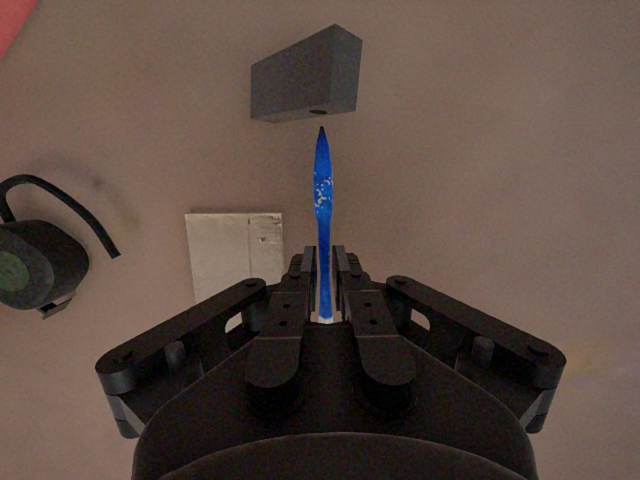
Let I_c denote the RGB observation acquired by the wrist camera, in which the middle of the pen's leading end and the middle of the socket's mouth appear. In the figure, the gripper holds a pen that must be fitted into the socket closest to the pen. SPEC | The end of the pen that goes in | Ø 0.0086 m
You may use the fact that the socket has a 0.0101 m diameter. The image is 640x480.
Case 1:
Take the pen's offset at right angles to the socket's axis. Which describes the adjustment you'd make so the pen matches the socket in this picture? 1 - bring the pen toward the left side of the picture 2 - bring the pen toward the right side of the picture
1
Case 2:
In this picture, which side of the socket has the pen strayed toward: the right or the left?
It has strayed toward the right.
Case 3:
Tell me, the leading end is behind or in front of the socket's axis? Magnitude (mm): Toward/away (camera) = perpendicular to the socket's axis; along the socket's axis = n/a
Hard to tell from this view: probably between 11.0 mm in front and 0.0 mm. A closer look or another angle would help.
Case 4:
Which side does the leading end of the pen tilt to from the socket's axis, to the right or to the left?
left
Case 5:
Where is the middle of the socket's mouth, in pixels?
(318, 112)
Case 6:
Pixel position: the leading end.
(321, 126)
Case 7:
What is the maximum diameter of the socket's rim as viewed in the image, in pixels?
19
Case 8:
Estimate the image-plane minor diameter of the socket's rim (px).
4
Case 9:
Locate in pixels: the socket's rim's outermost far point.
(318, 114)
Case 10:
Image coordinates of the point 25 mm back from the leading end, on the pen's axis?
(322, 174)
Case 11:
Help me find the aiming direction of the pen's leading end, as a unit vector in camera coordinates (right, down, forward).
[-0.02, -0.97, -0.25]
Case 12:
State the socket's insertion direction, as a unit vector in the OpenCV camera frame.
[0.07, -0.97, -0.24]
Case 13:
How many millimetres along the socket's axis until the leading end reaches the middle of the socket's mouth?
7.4 mm
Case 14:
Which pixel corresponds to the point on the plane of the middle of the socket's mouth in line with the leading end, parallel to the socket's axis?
(322, 110)
